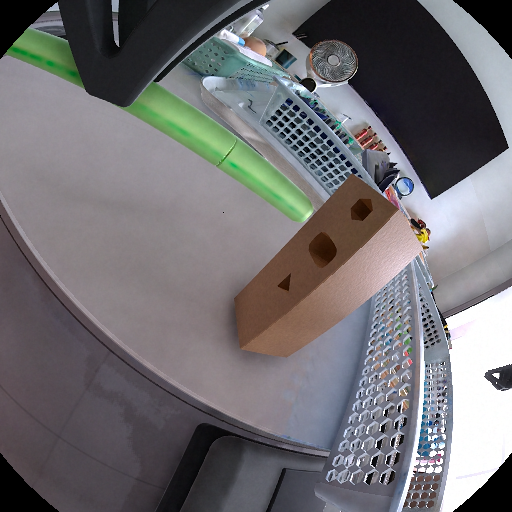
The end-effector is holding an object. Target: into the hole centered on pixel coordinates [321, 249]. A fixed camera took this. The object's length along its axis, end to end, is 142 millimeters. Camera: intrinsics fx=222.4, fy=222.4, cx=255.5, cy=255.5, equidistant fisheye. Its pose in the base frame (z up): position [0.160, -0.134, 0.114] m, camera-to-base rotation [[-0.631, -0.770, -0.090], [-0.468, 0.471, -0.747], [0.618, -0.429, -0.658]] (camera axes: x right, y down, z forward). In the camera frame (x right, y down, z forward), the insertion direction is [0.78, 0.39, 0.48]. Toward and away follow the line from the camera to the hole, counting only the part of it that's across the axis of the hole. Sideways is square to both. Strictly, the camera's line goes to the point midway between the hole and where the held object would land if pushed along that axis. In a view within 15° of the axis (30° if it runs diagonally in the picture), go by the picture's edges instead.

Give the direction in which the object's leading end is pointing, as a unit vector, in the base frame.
[-0.83, -0.56, -0.07]

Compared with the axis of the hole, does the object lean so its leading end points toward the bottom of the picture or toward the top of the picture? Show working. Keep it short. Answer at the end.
Leading end at [303, 210]
50 mm back along its center line: [191, 126]
If it were straight, that would be at [187, 134]
The difference has a component of 8.1 px toward the top of the picture
At about 3.27 px/mm, that's 8.1 / 3.27 = 2.5 mm
Its rear end leans asin(2.5 / 50) = 3° that way, so its leading end points toward the bottom of the picture
So: Down

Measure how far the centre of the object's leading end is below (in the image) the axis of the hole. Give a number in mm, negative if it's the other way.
-8.7

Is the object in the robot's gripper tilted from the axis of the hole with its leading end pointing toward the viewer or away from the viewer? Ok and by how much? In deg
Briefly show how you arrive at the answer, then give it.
If it were straight, the object would be seen about 57° from end-on
It's seen about 54° from end-on
Its rear end leans 57 - 54 = 3° toward the viewer, so its leading end points away from the viewer
So: Away, 3 deg

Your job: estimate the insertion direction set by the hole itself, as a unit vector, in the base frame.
[-0.84, -0.54, 0.00]

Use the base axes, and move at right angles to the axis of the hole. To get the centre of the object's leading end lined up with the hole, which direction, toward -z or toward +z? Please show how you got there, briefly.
Move toward the bottom of the picture ≈ 8.7 mm, along [-0.29, 0.46, -0.84]
Move away from the viewer ≈ 0.9 mm, along [0.45, -0.71, -0.54]
z: 8.7 × -0.84 + 0.9 × -0.54 = -7.8 mm
So: -z

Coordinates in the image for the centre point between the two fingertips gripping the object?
[125, 86]

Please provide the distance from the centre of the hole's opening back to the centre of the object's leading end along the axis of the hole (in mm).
20.5 mm

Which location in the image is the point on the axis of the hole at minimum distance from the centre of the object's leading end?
[289, 227]

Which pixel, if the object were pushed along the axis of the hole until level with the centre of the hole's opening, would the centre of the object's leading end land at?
[334, 234]
